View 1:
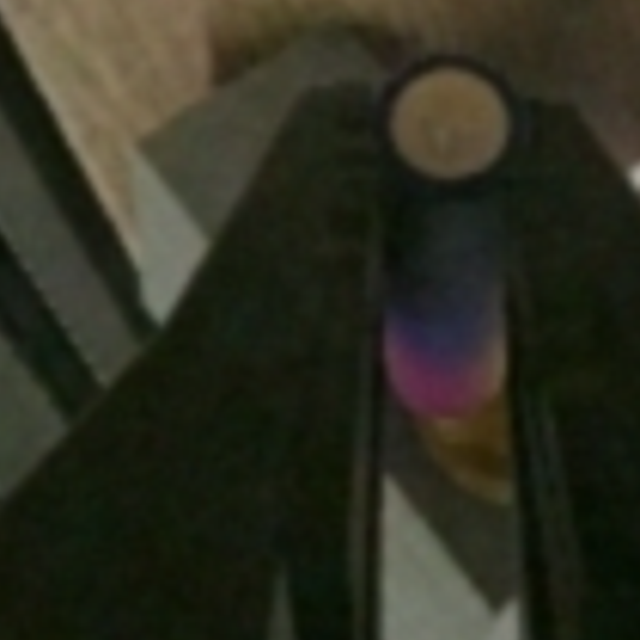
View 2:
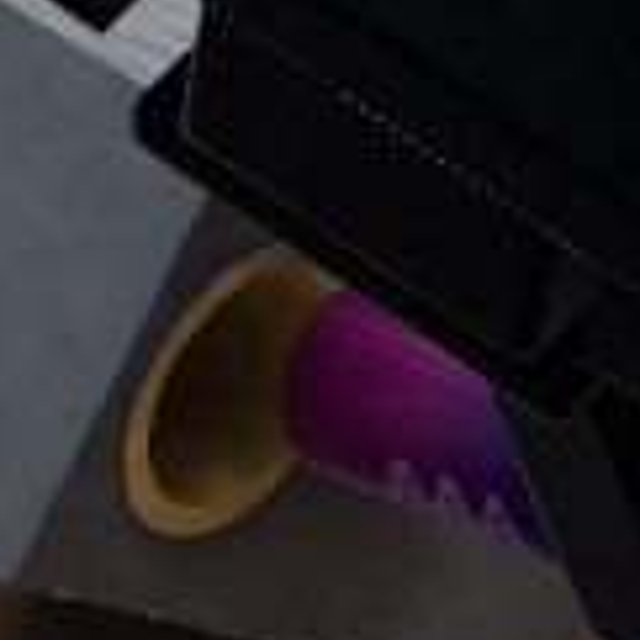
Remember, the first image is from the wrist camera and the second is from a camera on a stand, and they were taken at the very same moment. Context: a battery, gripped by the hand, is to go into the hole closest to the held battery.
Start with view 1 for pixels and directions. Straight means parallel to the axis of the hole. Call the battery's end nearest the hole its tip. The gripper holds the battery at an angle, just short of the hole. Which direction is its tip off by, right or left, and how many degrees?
Right, 3 degrees

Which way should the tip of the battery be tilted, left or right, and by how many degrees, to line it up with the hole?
Left, 3 degrees

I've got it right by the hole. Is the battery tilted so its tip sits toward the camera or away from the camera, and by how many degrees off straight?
Tip away from the camera, 8°

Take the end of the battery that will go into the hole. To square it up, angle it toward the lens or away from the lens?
Toward the lens

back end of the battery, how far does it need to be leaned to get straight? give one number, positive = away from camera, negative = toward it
+8°

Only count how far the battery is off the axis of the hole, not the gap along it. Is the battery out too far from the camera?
Yes

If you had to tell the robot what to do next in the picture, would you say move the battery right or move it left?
I'd say move it right.
